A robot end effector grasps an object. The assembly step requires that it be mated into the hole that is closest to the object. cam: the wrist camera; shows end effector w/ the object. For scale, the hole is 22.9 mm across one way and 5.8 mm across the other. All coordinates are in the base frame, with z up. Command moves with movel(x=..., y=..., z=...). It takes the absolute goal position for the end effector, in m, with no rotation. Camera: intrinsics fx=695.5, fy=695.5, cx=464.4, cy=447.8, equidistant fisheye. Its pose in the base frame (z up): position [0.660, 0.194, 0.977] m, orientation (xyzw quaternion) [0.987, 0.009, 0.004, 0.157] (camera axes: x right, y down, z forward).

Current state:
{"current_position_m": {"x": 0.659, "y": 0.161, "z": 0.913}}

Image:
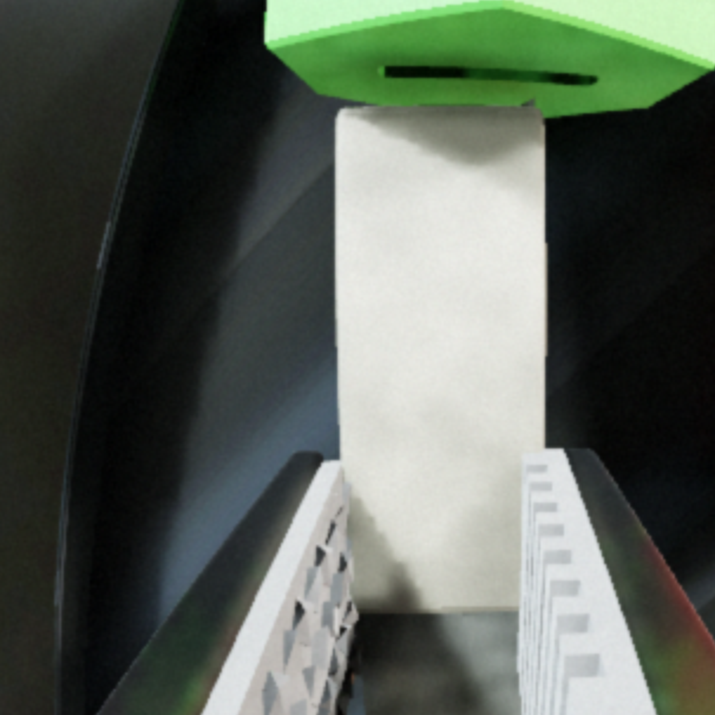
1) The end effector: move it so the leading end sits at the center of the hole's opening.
movel(x=0.663, y=0.165, z=0.907)
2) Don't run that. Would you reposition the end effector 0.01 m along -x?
movel(x=0.649, y=0.161, z=0.913)
